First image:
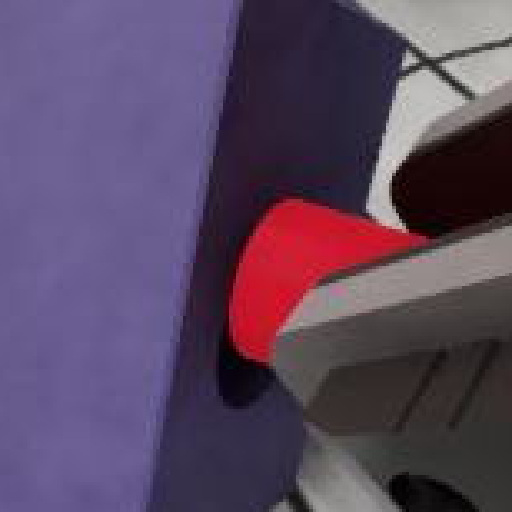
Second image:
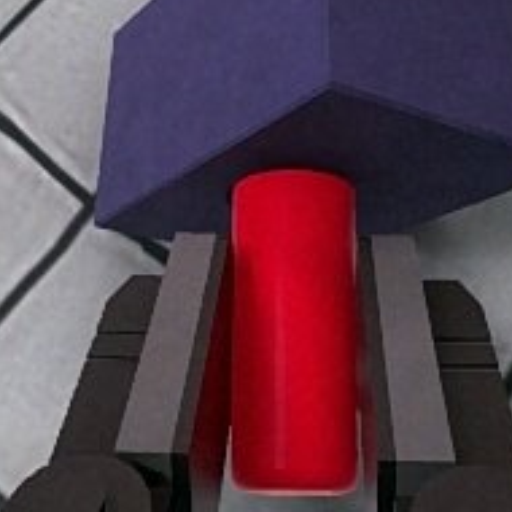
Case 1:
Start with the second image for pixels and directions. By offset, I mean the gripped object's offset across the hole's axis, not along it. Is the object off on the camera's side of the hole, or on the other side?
the camera's side
